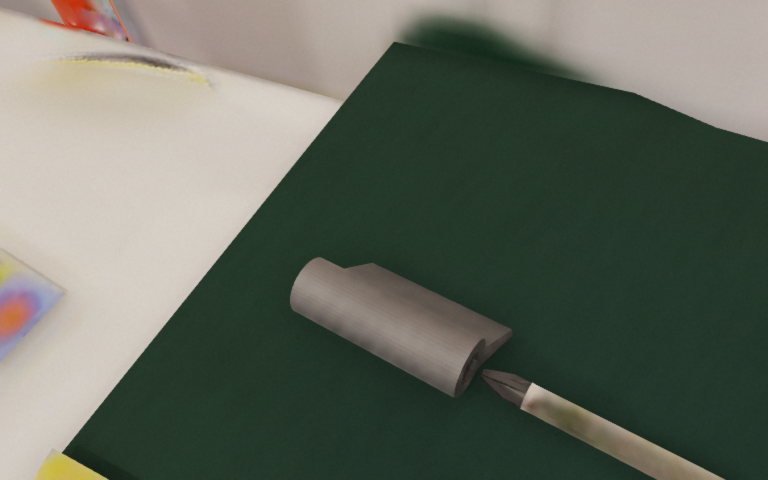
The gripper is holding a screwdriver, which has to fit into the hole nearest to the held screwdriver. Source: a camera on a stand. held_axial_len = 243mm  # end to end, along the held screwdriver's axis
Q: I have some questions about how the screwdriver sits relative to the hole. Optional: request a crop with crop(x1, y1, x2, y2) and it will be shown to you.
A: crop(440, 300, 600, 460)
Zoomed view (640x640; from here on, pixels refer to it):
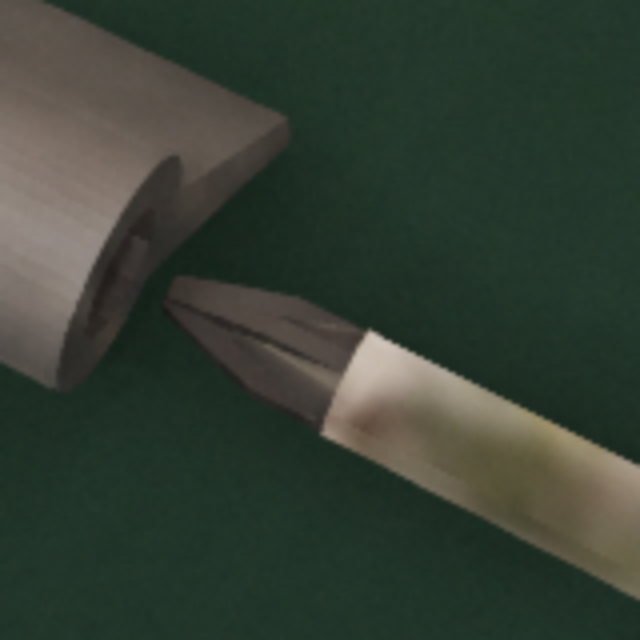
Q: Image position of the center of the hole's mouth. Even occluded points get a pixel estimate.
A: (121, 273)
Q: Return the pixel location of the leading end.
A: (169, 293)
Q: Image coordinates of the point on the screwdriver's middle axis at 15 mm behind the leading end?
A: (439, 427)
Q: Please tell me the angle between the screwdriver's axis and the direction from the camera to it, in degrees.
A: 81
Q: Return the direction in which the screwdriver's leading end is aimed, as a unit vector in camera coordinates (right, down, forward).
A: [-0.85, -0.38, 0.37]
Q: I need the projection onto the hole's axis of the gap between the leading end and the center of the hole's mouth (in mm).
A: 3
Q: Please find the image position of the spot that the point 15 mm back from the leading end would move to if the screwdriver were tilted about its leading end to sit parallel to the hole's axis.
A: (437, 432)
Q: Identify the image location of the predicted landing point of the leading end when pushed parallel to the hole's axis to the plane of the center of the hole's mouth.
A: (117, 266)
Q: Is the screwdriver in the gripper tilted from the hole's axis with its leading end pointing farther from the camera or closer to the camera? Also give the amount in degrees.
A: 1° closer
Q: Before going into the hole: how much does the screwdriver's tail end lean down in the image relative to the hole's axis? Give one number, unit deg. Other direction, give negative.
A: -1
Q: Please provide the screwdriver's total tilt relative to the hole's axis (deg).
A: 2
